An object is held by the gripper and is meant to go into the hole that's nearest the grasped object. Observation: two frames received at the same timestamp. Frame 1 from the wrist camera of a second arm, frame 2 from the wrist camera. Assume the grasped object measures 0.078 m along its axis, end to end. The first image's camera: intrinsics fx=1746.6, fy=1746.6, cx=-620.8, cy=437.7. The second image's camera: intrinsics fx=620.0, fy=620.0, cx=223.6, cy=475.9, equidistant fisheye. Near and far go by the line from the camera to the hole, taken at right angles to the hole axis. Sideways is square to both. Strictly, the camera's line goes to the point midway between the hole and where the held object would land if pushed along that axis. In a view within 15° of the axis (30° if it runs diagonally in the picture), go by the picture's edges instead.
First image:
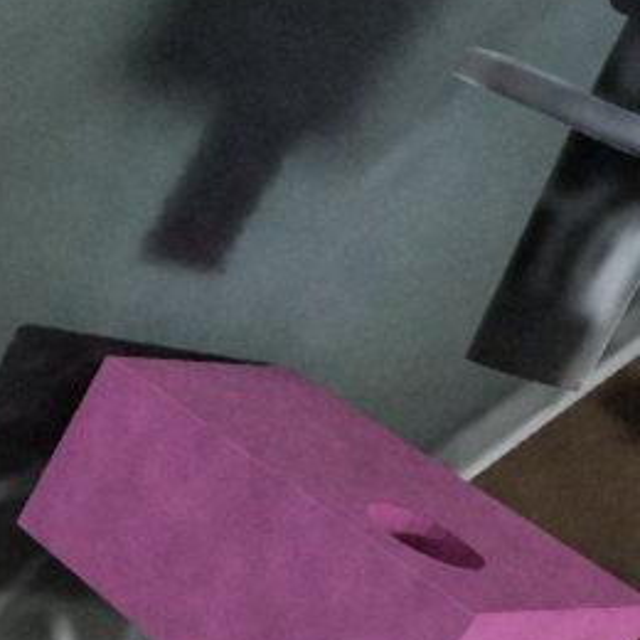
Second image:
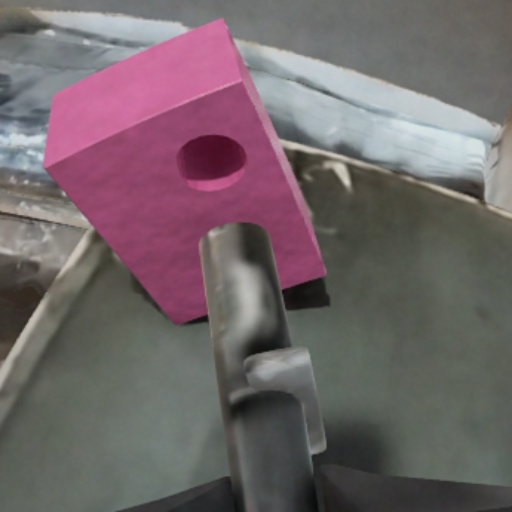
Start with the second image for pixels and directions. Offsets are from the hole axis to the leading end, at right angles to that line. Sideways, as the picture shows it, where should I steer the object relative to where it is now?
Further left

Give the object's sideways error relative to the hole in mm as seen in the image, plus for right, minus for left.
+2 mm

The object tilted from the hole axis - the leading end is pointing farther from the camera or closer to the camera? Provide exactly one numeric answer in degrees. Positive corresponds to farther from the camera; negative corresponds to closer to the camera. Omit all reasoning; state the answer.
-10
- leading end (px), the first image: (521, 375)
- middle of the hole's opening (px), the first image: (426, 536)
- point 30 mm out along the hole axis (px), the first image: (533, 377)
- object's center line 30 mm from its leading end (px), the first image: (612, 188)
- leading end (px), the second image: (234, 241)
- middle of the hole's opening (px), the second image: (210, 163)
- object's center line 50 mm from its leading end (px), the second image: (268, 454)
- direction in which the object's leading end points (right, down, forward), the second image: [-0.13, -0.96, 0.24]
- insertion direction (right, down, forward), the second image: [-0.12, -0.91, 0.40]
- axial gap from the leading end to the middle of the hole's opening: 30 mm
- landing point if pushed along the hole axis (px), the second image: (219, 163)
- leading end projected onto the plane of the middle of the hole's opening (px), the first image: (414, 533)

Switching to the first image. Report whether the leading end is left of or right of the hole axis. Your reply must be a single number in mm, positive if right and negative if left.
-2

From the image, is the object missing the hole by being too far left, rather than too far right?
Yes

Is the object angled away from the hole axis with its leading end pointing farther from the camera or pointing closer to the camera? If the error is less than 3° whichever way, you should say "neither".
closer

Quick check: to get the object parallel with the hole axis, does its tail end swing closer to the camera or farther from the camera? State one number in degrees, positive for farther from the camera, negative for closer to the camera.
-7
